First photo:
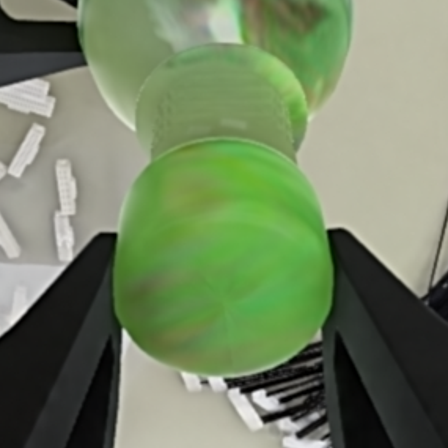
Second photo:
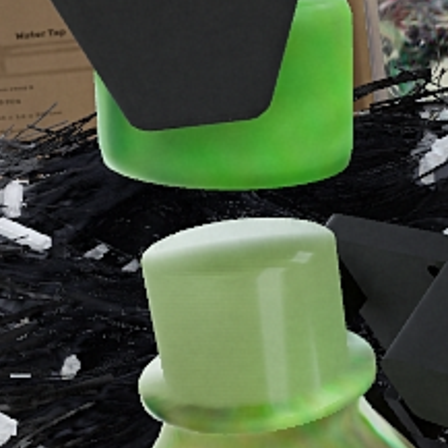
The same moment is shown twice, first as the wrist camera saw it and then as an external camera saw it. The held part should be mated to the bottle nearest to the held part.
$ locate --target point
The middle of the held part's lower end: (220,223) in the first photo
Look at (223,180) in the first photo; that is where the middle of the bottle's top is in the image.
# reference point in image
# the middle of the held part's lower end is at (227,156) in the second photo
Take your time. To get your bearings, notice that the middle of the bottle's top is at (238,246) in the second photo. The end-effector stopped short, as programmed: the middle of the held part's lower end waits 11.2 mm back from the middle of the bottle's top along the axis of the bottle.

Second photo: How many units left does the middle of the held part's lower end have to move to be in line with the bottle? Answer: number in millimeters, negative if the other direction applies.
0
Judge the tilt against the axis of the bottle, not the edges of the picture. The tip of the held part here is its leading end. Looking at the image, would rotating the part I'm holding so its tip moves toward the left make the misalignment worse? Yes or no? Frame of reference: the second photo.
Yes
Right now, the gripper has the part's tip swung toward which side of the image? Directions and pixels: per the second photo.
Left
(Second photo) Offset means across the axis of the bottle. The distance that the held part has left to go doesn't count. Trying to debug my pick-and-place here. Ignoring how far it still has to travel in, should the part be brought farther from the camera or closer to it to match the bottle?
Closer
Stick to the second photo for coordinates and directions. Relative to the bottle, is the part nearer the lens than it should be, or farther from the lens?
Farther
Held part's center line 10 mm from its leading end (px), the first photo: (222,261)
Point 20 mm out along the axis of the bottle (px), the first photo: (225,264)
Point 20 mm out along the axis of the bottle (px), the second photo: (215,83)
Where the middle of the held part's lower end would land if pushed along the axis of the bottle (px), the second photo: (239,245)
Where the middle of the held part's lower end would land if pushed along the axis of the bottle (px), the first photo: (219,179)
